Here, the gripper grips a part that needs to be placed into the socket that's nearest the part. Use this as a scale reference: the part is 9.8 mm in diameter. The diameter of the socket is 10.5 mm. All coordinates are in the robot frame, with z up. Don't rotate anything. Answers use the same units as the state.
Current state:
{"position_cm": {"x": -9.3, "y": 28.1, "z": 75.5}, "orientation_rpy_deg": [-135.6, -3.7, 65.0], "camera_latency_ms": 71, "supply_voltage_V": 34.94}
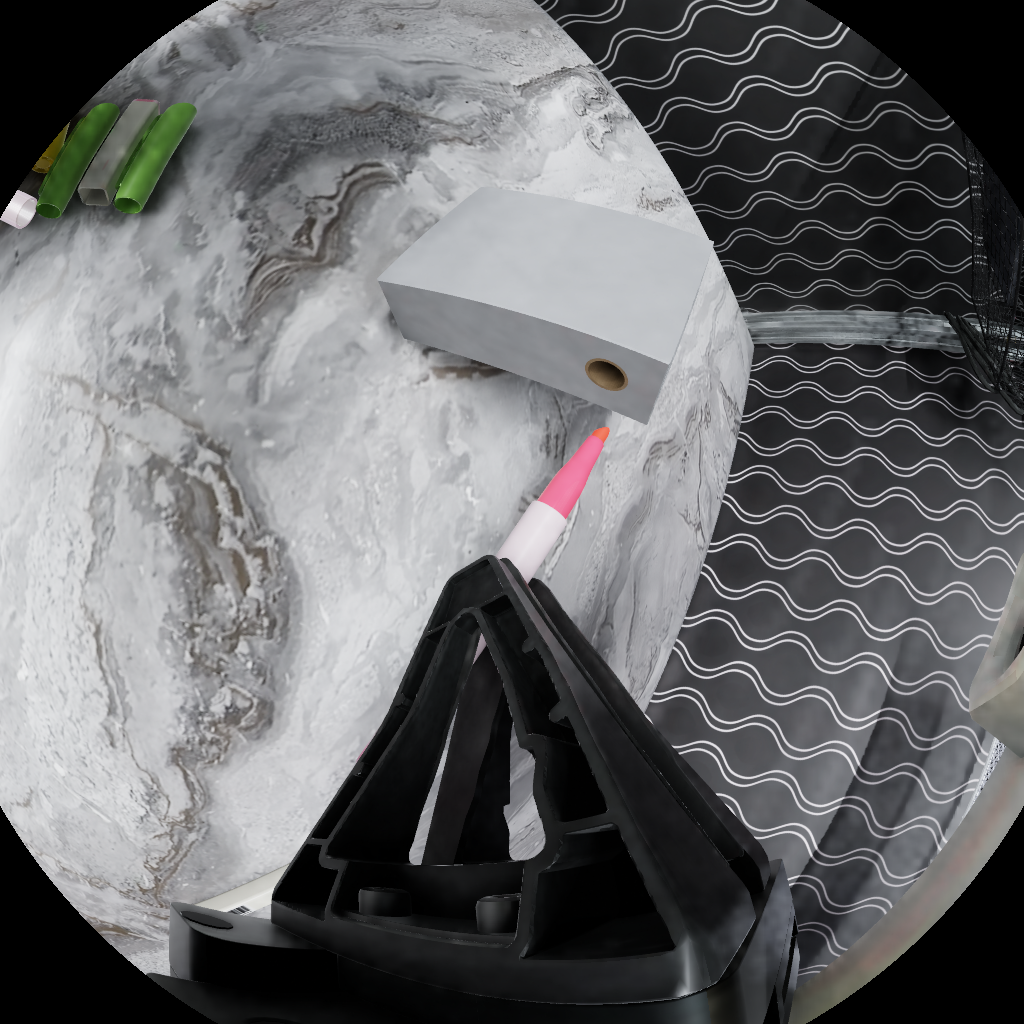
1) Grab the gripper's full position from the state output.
{"x": -9.3, "y": 28.1, "z": 75.5}
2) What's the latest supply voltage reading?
34.94 V
